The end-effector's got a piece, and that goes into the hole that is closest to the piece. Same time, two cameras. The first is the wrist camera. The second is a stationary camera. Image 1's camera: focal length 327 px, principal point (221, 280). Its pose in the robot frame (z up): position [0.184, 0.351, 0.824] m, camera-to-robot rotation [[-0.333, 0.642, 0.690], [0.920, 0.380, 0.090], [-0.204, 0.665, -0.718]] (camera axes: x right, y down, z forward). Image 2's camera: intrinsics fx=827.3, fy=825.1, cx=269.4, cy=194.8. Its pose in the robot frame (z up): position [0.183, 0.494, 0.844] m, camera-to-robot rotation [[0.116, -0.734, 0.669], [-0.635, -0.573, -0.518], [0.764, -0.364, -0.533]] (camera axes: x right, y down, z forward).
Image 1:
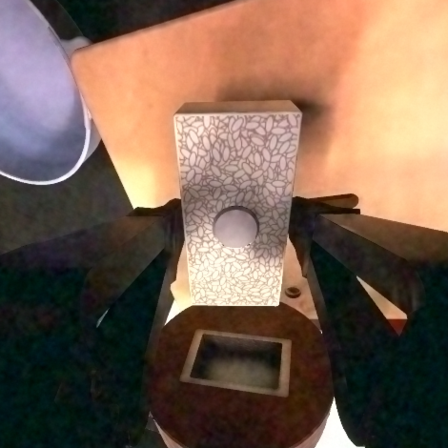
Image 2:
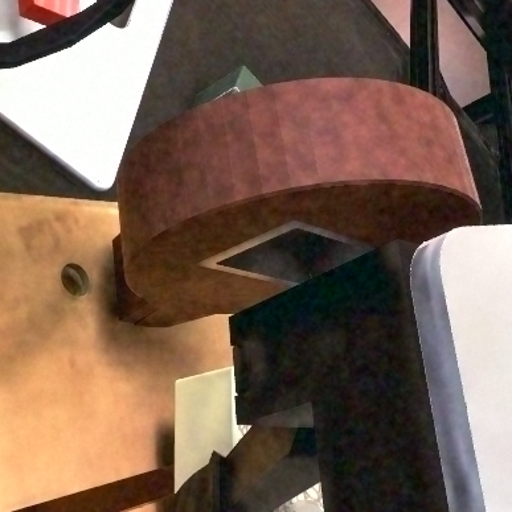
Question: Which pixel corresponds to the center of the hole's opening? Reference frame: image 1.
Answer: (237, 359)
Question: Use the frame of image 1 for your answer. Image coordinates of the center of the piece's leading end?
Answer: (234, 289)
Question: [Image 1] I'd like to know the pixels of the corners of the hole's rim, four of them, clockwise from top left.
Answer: (202, 333), (282, 343), (278, 390), (189, 377)
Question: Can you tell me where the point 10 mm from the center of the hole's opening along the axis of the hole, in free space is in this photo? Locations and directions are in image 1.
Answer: (236, 345)
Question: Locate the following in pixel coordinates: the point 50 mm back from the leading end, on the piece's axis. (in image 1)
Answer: (236, 172)
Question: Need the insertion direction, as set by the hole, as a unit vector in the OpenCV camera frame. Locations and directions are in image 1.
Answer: [0.07, 0.74, 0.67]
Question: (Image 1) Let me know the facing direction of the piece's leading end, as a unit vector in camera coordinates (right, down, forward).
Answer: [0.01, 0.81, 0.58]
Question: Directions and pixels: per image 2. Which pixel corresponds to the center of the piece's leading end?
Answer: (263, 378)
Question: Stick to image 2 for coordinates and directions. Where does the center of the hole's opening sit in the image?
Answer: (305, 260)
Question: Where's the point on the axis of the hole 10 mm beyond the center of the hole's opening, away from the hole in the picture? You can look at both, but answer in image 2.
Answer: (313, 302)
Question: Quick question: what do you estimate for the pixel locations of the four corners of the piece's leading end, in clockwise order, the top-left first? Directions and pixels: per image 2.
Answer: (173, 379), (233, 364), (350, 376), (288, 388)
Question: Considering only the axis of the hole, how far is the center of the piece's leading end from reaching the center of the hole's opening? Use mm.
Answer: 21.9 mm
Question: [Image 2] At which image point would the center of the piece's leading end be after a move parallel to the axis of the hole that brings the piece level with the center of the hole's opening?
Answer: (249, 289)
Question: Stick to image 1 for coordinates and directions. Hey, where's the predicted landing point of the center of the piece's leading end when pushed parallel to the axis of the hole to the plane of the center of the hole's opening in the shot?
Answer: (236, 323)
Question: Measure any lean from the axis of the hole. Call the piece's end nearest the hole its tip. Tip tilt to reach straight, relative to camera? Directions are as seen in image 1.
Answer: 6° away from the camera.
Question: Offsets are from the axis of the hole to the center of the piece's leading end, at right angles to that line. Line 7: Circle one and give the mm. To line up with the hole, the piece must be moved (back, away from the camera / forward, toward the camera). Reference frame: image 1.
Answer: Forward, toward the camera, 20.3 mm
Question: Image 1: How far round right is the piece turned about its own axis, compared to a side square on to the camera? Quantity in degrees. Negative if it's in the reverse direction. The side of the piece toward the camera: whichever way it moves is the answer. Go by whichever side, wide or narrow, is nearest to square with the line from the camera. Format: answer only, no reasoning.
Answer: 1
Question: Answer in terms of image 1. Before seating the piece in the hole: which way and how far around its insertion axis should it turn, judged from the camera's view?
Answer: clockwise 10°
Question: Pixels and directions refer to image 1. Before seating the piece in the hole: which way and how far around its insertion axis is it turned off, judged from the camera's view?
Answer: counterclockwise 10°
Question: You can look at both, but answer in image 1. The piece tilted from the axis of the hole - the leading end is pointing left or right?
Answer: left
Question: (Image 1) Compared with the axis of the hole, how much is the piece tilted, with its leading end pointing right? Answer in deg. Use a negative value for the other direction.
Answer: -4
